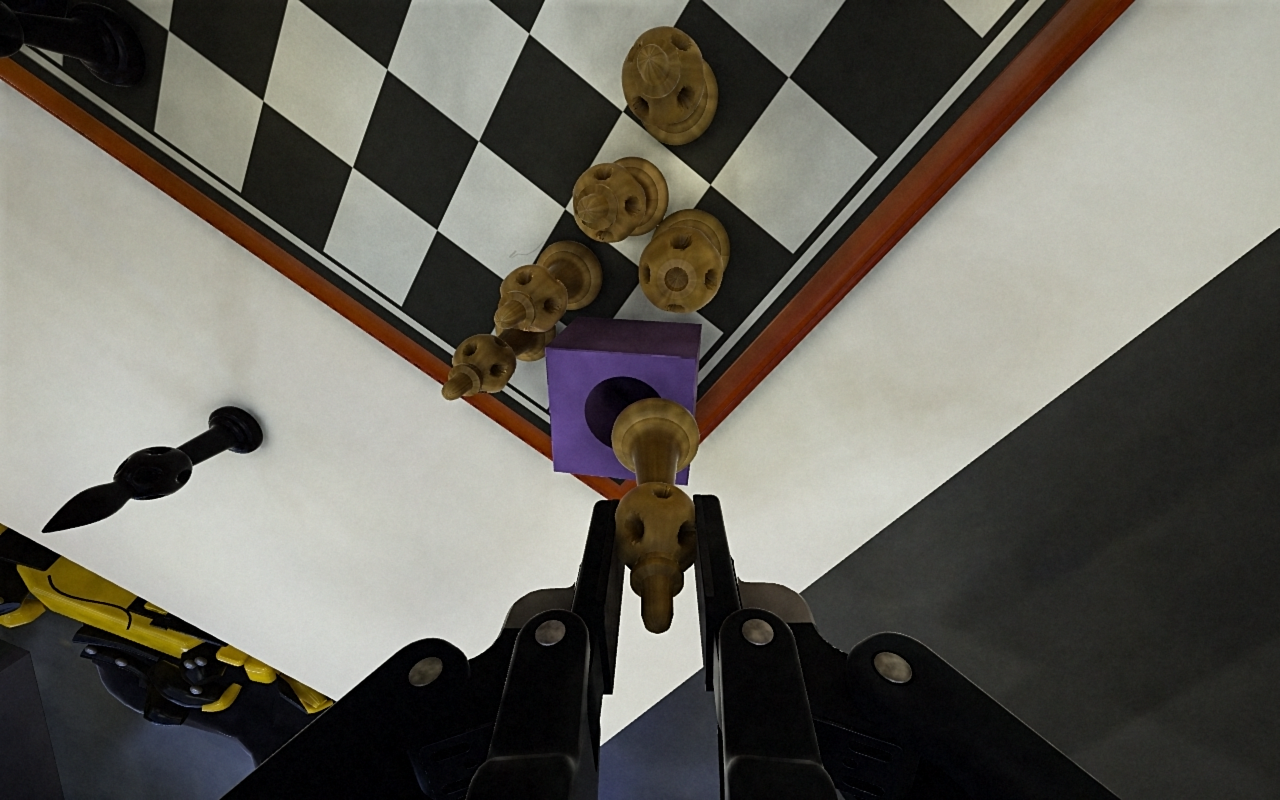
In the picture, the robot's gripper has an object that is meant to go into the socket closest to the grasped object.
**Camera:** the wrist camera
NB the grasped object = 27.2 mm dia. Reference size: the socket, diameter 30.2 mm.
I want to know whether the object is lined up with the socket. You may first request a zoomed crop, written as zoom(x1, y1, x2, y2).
zoom(400, 220, 860, 680)
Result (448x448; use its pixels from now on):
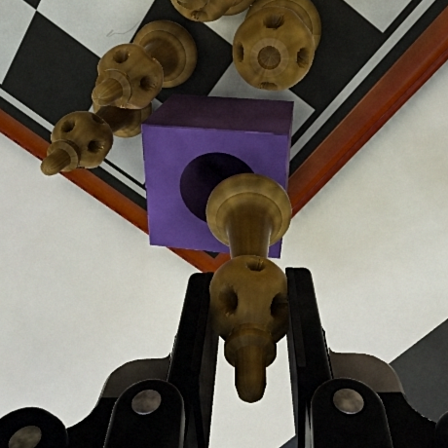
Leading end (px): (248, 207)
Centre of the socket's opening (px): (219, 190)
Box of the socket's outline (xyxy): [179, 152, 260, 225]
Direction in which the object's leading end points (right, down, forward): [0.02, -0.48, 0.87]
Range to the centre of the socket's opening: 17.2 cm
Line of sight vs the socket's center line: 29°
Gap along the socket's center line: 19.4 mm
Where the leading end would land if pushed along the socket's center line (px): (255, 182)
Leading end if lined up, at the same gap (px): (208, 216)
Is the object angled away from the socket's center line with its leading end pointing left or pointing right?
Left
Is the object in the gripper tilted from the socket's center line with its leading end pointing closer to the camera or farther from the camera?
Closer
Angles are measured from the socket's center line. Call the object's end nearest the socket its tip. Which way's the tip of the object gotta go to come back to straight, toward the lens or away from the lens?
Away
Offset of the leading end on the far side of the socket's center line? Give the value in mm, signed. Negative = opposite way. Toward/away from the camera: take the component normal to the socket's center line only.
-8.1
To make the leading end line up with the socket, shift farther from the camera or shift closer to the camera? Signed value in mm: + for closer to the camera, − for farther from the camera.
-8.1
